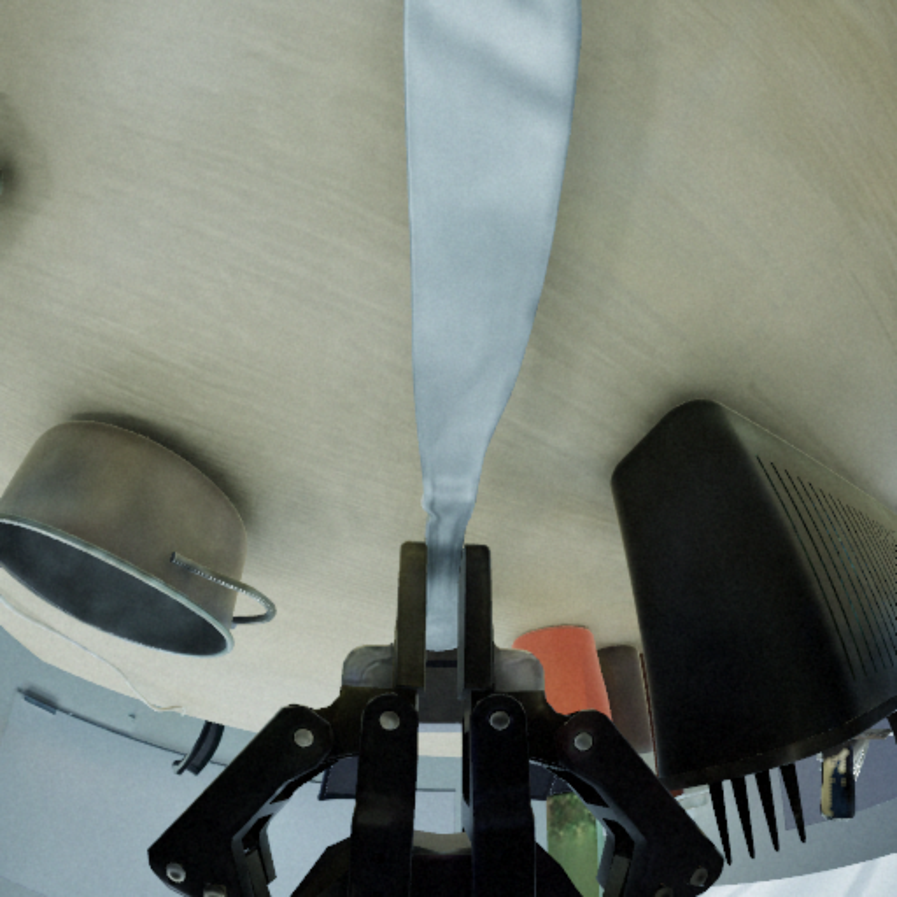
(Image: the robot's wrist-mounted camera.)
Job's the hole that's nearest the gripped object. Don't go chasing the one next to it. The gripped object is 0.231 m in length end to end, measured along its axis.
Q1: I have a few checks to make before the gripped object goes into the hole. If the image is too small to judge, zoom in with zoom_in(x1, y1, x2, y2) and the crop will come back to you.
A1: zoom_in(360, 510, 540, 690)
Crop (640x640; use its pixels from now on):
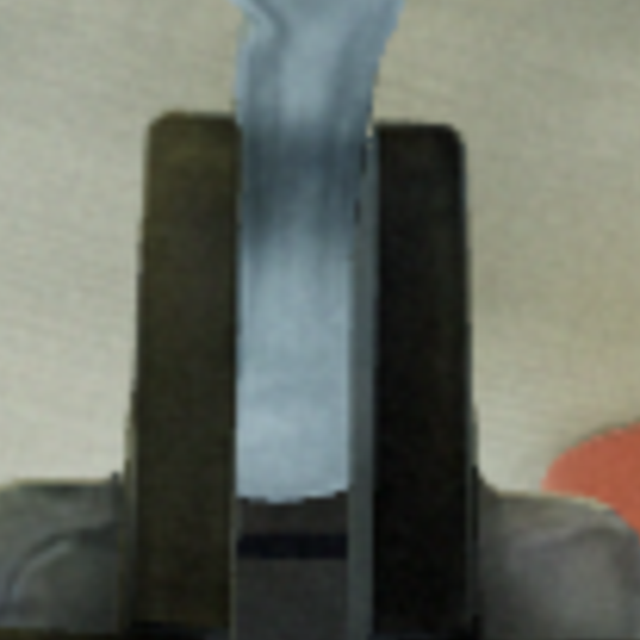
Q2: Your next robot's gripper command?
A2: Move the gripped object 5 mm to the right. Then guide it straight in.
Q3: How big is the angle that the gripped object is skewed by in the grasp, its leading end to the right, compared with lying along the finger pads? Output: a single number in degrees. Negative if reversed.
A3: 1
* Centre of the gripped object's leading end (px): (276, 491)
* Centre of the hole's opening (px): (305, 545)
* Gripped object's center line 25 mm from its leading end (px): (282, 422)
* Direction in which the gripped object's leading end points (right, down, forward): [-0.05, 0.67, 0.74]
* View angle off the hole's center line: 16°
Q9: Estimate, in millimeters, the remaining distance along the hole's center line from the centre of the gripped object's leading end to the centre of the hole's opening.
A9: Can't tell exactly from this far: roughly 8 to 31 mm. A closer look would settle it.
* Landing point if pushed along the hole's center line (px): (266, 539)
